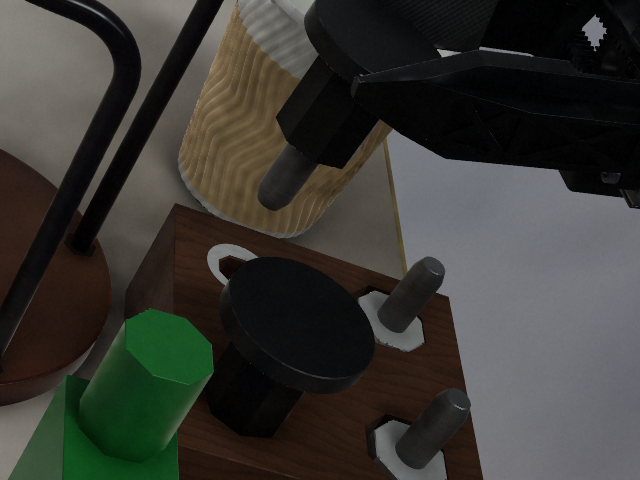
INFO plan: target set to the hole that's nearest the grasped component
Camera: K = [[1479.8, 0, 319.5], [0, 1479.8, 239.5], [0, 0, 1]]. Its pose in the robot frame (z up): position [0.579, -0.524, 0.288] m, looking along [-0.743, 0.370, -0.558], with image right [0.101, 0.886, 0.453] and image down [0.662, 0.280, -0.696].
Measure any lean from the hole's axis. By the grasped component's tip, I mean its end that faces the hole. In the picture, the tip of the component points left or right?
left

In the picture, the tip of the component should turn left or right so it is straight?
right

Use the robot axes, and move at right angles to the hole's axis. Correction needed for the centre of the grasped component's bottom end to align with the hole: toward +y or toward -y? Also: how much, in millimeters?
+y, 4.3 mm

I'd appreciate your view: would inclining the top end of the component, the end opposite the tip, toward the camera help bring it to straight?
Yes

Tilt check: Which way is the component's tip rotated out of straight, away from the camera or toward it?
The tip is rotated 3° toward the camera.

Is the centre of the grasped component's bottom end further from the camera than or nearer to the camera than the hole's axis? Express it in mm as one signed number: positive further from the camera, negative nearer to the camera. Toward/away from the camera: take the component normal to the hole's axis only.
-4.0

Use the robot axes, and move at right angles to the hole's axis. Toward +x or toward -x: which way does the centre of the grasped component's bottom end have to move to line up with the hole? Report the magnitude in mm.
-x, 2.5 mm

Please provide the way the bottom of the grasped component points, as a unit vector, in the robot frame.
[0.02, -0.08, -1.00]

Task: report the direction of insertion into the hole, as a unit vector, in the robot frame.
[0.00, 0.00, -1.00]

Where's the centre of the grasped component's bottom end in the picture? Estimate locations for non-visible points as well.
(268, 201)

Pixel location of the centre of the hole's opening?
(239, 269)

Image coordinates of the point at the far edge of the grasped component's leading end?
(272, 195)

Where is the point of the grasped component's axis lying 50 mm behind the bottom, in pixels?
(367, 64)

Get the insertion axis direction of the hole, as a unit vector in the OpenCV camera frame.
[-0.45, 0.70, 0.56]

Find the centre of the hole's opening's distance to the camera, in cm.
41.9 cm

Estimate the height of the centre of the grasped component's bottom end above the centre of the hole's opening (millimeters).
27.3 mm

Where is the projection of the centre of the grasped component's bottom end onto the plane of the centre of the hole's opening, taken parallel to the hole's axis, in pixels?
(226, 270)

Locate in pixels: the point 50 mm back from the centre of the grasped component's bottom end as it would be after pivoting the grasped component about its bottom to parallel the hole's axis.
(354, 60)

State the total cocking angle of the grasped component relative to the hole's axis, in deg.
5 degrees
